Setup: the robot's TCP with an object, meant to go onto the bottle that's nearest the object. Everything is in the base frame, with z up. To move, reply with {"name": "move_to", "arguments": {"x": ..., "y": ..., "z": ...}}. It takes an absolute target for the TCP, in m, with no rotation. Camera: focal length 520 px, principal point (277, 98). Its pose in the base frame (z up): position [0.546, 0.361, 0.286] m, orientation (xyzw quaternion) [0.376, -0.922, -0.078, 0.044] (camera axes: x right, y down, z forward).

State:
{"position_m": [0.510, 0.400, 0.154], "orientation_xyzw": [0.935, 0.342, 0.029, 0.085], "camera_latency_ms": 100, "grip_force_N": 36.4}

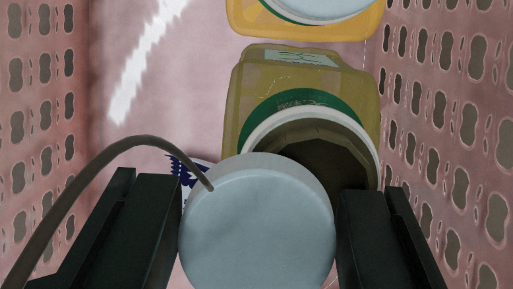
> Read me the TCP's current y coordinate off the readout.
0.400 m
